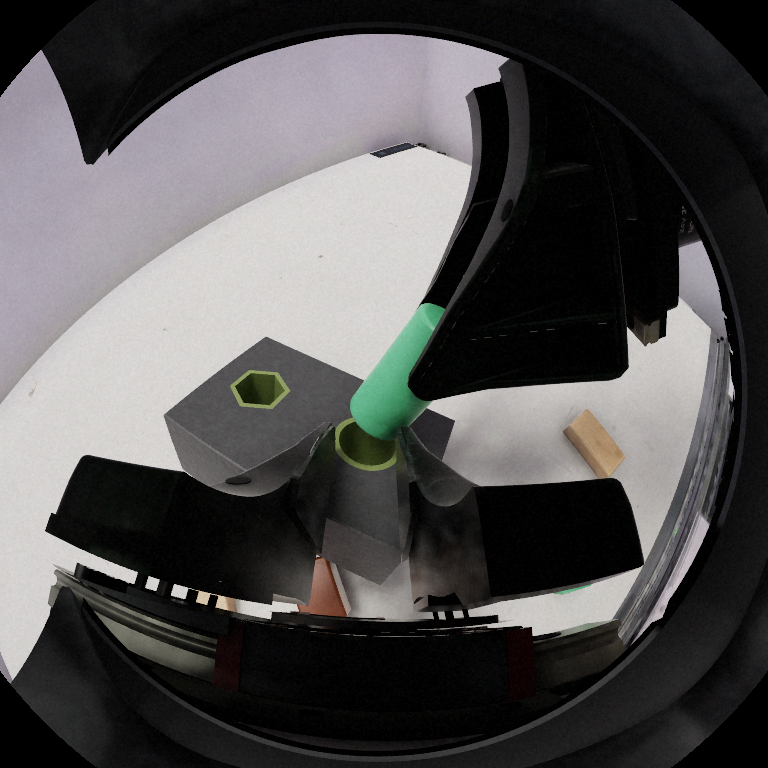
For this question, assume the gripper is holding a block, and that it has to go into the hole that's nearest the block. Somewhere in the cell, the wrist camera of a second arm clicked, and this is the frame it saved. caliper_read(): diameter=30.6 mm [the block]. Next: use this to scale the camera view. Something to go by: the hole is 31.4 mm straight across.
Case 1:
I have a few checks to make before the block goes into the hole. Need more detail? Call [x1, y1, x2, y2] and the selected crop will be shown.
[300, 360, 460, 520]
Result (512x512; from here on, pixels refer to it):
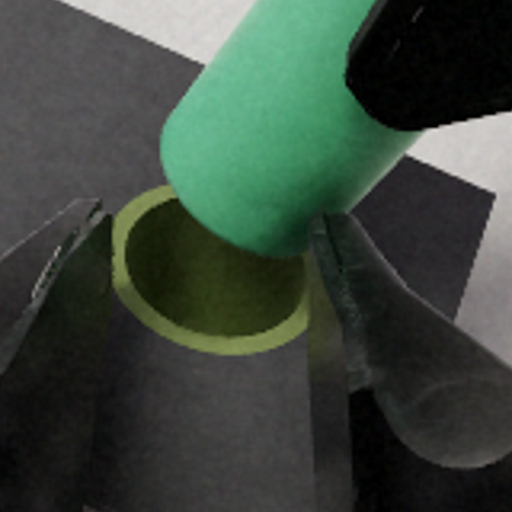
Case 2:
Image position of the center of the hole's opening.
(216, 262)
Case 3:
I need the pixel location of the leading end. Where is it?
(242, 181)
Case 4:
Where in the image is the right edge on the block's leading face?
(322, 227)
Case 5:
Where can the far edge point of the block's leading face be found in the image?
(259, 122)
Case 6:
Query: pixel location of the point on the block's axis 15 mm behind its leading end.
(292, 122)
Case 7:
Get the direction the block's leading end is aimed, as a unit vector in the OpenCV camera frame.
[-0.51, 0.64, 0.57]
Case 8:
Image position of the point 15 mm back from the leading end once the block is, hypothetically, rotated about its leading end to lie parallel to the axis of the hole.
(264, 111)
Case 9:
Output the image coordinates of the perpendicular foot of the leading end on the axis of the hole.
(239, 187)
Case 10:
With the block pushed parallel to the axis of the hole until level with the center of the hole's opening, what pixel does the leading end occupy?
(219, 256)
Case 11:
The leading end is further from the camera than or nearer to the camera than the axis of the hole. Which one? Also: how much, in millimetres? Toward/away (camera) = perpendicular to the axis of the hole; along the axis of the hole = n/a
2 mm further
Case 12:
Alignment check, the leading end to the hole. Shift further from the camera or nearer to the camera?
nearer
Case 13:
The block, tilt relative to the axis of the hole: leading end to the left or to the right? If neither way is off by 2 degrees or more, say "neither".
left
